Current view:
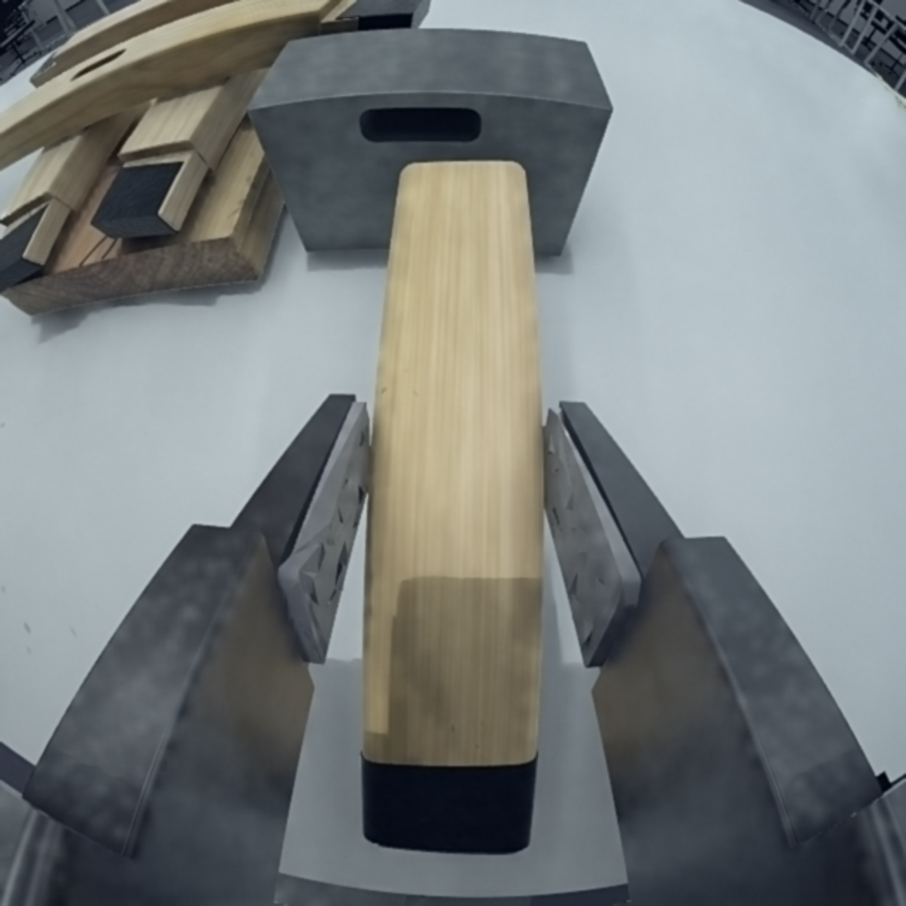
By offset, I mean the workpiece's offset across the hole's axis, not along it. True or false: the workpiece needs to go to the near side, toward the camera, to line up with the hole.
True
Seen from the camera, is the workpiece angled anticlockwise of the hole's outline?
Yes
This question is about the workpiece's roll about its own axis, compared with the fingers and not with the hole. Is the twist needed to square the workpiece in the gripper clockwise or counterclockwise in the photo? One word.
clockwise
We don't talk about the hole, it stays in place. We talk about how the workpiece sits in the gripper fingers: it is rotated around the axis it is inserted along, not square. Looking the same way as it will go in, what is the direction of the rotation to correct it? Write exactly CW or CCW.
CW
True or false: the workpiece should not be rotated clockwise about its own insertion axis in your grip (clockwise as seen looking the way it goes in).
False
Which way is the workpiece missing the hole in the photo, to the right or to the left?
It's missing it to the right.
